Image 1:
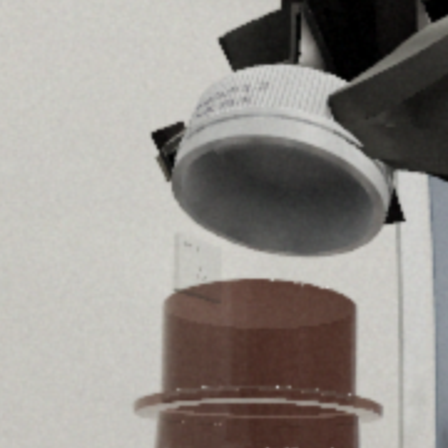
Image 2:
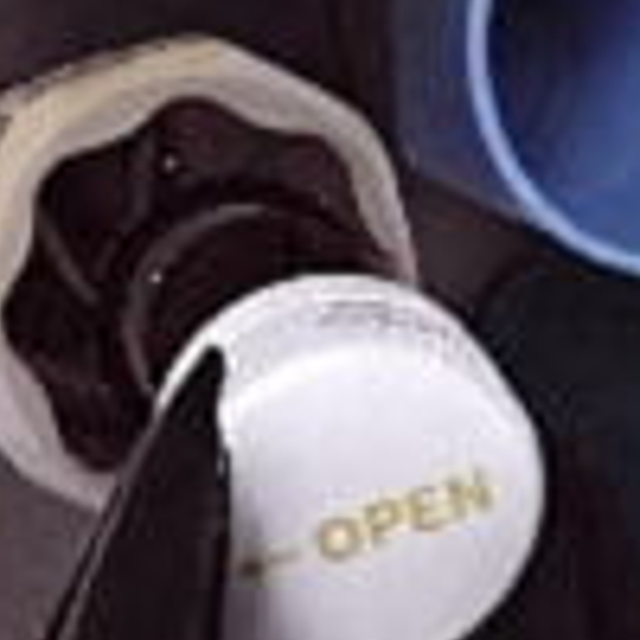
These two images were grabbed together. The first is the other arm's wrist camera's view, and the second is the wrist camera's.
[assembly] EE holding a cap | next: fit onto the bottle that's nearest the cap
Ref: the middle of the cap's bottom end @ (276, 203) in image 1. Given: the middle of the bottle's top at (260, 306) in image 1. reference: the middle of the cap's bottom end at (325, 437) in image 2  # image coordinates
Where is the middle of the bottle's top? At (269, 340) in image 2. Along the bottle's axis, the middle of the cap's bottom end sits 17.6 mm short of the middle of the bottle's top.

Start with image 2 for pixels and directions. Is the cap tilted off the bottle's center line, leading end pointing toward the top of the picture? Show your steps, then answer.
Leading end at (325, 437)
10 mm back along its center line: (349, 493)
If it were straight, that would be at (360, 464)
The difference has a component of 29.7 px toward the bottom of the picture
At about 12.23 px/mm, that's 29.7 / 12.23 = 2.4 mm
Its tail end leans asin(2.4 / 10) = 14° that way, so its leading end points toward the top of the picture
Answer: yes
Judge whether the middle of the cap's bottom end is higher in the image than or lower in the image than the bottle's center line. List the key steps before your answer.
Leading end at (325, 437), bottle at (269, 340)
Gap along the axis ≈ 17.6 mm
Pushed straight on, it lands at (275, 399)
Its miss has a component of 59.0 px toward the bottom of the picture
Scale that way ≈ 10.12 px/mm
Offset = 59.0 / 10.12 = 5.8 mm
Answer: lower
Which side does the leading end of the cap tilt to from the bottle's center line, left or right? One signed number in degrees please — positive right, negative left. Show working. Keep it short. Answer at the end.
Leading end at (325, 437)
10 mm back along its center line: (349, 493)
If it were straight, that would be at (360, 464)
The difference has a component of 10.0 px left
At about 12.06 px/mm, that's 10.0 / 12.06 = 0.8 mm
Its tail end leans asin(0.8 / 10) = 5° that way, so its leading end points right
Answer: 5
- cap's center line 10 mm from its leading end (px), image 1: (289, 153)
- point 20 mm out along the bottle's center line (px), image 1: (262, 171)
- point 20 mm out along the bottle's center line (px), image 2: (326, 375)
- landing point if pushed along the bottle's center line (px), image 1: (274, 317)
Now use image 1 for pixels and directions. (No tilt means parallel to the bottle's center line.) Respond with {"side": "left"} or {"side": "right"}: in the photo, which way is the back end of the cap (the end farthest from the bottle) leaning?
{"side": "right"}
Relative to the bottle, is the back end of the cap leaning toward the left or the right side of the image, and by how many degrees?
Toward the right side, 10 degrees
